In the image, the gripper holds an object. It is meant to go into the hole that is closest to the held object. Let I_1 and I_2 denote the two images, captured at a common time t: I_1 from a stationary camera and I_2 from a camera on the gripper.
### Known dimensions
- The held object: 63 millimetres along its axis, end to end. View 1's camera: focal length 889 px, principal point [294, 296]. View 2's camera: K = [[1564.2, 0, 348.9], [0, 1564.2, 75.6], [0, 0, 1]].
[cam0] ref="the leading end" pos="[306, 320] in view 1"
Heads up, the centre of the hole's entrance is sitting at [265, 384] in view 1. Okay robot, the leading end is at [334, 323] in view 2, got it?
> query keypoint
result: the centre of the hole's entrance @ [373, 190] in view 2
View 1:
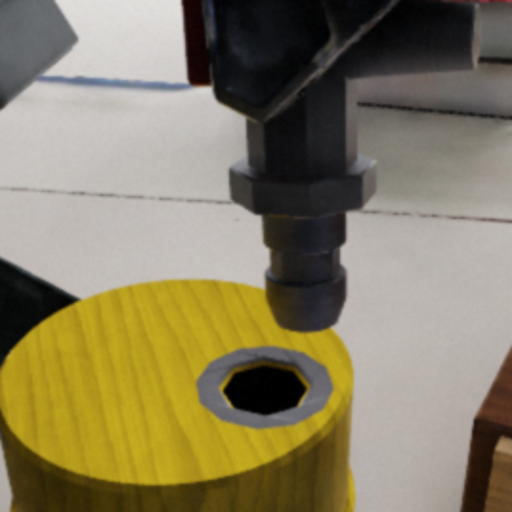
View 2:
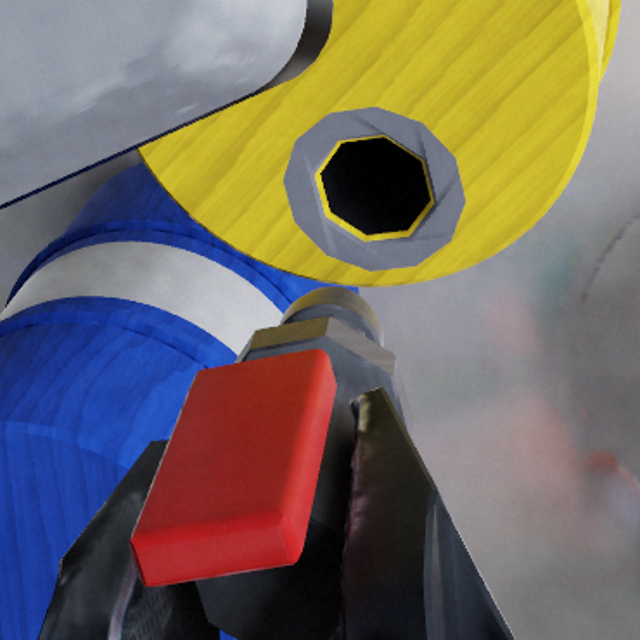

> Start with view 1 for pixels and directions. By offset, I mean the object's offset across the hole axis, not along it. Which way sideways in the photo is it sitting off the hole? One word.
right

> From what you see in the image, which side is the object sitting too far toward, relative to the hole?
The right

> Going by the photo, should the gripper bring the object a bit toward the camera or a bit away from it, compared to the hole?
A bit away from the camera, 6 mm.

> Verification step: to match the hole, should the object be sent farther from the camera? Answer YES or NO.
YES

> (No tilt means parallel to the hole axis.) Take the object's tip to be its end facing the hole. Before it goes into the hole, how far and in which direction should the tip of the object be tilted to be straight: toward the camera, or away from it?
8.9° away from the camera

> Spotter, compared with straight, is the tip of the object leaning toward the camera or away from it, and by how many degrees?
Toward the camera, 8.9°

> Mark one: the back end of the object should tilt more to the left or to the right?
right
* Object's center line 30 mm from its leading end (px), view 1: [301, 119]
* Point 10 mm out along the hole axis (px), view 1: [264, 334]
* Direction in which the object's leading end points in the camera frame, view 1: [0.03, 0.92, 0.39]
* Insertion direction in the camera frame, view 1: [-0.01, 0.85, 0.53]
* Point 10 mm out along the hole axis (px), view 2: [357, 229]
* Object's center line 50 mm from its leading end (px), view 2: [274, 582]
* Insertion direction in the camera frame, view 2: [0.20, -0.39, 0.90]
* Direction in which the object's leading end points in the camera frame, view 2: [0.09, -0.29, 0.95]
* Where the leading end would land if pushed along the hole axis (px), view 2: [362, 252]
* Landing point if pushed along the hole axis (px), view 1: [305, 407]

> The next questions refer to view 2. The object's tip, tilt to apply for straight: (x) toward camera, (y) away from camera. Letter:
x

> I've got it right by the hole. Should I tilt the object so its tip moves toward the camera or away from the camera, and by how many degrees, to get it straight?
Tip toward the camera, 8.3°
